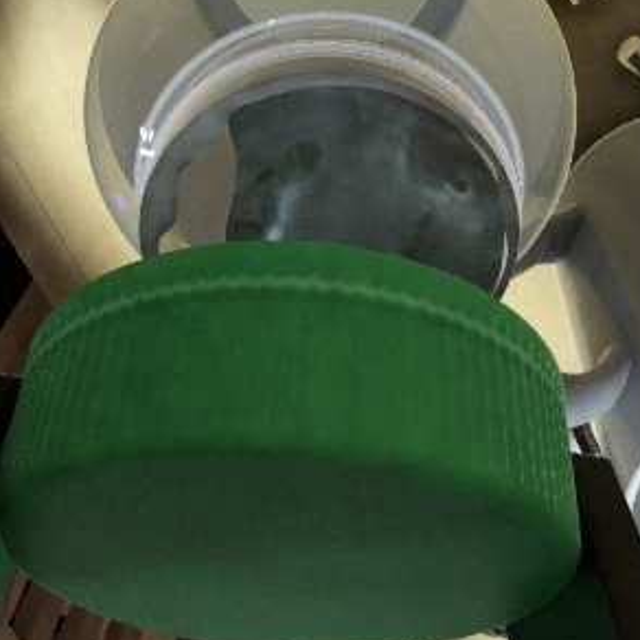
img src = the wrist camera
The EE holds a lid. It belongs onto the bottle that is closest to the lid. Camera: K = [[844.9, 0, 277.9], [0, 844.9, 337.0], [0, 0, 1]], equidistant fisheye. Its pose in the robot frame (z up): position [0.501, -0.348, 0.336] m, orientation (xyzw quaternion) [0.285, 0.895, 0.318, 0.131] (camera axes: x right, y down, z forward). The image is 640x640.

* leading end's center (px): (293, 419)
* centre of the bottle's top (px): (329, 249)
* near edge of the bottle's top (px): (336, 66)
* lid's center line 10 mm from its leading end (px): (287, 502)
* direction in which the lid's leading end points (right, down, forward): [0.07, -0.81, 0.58]
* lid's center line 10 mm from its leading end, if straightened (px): (289, 489)
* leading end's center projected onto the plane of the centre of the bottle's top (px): (300, 291)
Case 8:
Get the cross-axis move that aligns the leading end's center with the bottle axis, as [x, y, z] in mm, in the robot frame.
[-6.8, -3.4, 0.0]
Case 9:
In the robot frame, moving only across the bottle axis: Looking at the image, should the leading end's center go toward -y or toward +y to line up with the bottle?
-y
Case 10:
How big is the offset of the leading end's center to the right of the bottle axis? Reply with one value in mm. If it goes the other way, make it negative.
-3.5
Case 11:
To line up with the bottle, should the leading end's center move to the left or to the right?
right
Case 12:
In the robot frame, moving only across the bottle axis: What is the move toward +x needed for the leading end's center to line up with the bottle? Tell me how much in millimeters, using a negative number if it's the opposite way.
-6.8
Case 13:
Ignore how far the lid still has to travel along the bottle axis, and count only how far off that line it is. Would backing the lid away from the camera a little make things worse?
Yes
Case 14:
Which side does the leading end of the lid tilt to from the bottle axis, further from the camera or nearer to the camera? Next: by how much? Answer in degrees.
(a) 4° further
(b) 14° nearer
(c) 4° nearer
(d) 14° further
b
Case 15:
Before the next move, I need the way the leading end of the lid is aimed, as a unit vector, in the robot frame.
[-0.16, -0.19, -0.97]
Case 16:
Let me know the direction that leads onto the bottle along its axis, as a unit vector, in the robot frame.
[0.00, 0.00, -1.00]
